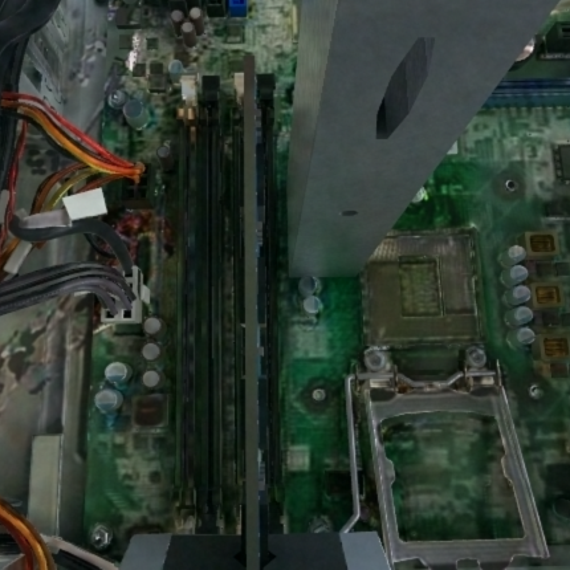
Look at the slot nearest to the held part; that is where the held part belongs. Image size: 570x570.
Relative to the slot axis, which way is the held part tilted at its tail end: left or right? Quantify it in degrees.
1° left
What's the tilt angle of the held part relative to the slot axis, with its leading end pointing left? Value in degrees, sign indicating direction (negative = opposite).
-1
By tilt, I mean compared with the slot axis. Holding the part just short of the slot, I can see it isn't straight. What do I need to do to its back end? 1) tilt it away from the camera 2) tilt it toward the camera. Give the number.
2
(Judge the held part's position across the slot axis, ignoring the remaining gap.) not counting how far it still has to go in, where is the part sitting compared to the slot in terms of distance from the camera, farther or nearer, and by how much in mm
nearer, 3 mm
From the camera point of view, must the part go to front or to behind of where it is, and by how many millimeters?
To behind, 3 mm
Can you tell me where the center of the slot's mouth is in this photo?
(400, 96)
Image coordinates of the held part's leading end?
(252, 102)
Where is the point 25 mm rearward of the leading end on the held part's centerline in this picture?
(253, 278)
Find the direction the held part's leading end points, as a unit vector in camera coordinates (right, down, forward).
[-0.01, -0.98, 0.18]
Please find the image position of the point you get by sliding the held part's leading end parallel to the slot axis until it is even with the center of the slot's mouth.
(252, 95)
